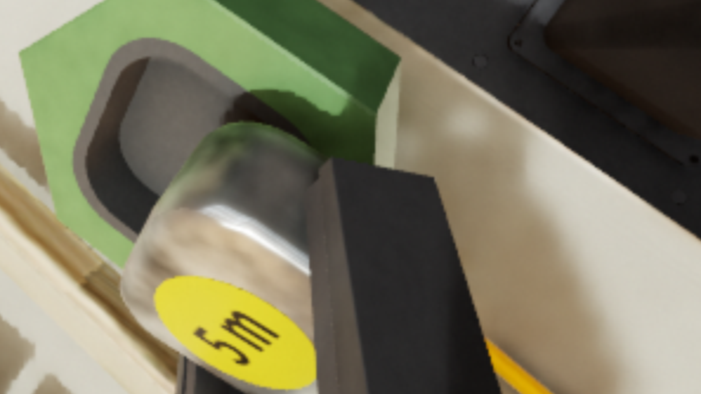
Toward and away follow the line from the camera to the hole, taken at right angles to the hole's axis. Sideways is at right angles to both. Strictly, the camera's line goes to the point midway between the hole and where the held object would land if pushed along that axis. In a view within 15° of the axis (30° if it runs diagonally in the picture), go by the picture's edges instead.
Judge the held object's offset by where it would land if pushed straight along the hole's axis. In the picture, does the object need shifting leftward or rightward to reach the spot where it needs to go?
It needs shifting leftward.
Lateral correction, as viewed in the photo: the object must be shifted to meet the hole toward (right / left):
Left
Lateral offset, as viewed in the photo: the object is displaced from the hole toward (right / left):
Right
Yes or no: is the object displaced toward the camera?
Yes
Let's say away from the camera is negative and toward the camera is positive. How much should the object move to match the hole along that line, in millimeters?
-19 mm
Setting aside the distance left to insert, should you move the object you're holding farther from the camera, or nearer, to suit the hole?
Farther
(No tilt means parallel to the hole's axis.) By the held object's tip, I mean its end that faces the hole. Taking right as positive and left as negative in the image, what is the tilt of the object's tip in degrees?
-5.5°
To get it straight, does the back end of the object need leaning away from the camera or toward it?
Toward the camera
